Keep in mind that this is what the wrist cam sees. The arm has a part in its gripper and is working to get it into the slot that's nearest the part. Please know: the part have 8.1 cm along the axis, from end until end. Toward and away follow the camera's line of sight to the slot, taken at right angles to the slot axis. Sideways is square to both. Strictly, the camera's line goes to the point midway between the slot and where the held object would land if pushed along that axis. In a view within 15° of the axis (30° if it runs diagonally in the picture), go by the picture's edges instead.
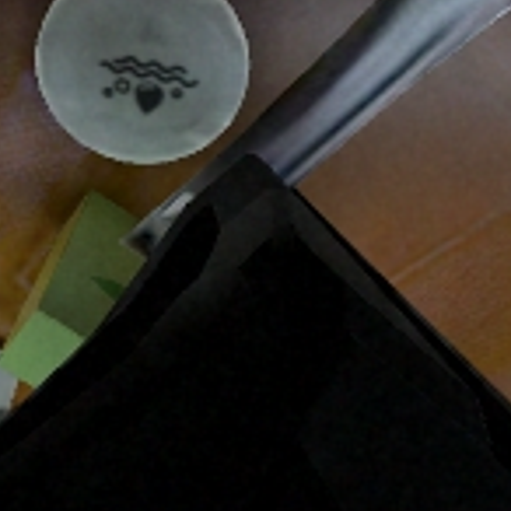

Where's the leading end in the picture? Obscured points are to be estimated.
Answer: (153, 267)
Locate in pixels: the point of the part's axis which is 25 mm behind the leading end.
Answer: (244, 183)
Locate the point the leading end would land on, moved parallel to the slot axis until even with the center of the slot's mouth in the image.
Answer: (118, 312)
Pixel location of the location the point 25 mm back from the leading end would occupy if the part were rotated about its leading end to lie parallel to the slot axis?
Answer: (233, 169)
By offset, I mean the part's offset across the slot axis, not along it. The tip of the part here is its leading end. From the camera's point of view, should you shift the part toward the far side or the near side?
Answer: The far side
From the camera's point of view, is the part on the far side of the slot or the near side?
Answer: The near side
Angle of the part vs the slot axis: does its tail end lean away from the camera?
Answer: no
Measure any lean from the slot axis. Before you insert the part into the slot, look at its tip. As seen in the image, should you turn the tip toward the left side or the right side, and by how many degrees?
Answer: The right side, 7 degrees
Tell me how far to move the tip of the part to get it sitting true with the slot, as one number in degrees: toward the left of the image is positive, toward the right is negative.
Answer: -7°
